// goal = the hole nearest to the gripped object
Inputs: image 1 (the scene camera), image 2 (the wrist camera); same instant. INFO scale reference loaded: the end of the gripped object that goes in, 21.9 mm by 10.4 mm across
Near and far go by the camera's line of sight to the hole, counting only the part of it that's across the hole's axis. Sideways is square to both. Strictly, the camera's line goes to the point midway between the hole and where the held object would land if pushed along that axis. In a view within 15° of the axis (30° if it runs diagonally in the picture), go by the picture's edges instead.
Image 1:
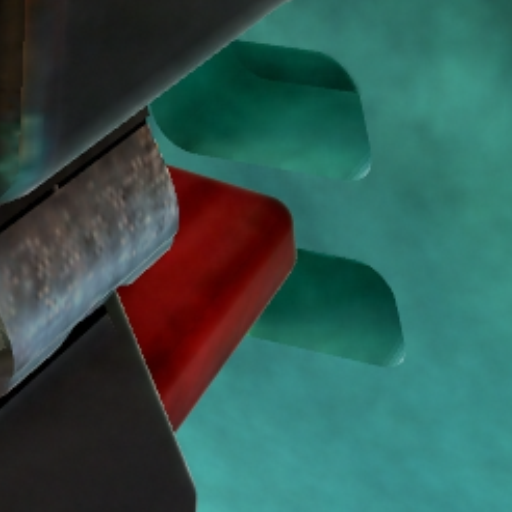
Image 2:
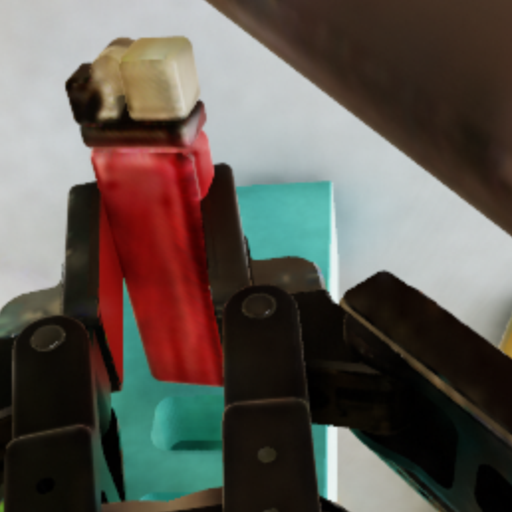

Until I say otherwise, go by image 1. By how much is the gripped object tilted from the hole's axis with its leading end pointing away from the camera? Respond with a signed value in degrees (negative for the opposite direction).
-1

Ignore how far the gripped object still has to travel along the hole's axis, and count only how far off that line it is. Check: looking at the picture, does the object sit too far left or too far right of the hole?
Too far right

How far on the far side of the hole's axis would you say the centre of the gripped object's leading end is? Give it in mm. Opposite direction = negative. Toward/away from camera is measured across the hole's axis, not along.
1.7

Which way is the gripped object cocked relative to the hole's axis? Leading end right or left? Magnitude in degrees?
Left, 4°

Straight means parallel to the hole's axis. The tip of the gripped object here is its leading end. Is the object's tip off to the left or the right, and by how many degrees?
The left, 4°

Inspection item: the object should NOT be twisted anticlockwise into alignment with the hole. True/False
False

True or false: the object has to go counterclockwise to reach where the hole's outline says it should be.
True.

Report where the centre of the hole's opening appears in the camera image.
(251, 104)

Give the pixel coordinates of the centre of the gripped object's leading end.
(210, 199)

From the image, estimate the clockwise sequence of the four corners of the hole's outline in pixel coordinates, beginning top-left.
(127, 24), (353, 55), (376, 185), (161, 148)

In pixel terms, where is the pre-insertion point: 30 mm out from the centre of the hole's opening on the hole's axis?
(72, 285)

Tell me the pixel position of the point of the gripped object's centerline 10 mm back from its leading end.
(156, 266)

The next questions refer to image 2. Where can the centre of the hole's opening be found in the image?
(212, 422)

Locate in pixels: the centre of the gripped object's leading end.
(199, 375)

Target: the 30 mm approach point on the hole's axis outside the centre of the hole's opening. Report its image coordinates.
(190, 326)

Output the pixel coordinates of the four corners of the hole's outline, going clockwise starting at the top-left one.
(158, 396), (274, 394), (270, 449), (147, 451)

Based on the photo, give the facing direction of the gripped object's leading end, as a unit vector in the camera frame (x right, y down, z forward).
[0.16, 0.80, 0.58]

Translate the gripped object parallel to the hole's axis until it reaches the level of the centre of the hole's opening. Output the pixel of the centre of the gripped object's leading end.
(207, 409)

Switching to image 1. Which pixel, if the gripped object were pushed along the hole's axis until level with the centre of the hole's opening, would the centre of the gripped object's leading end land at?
(269, 135)
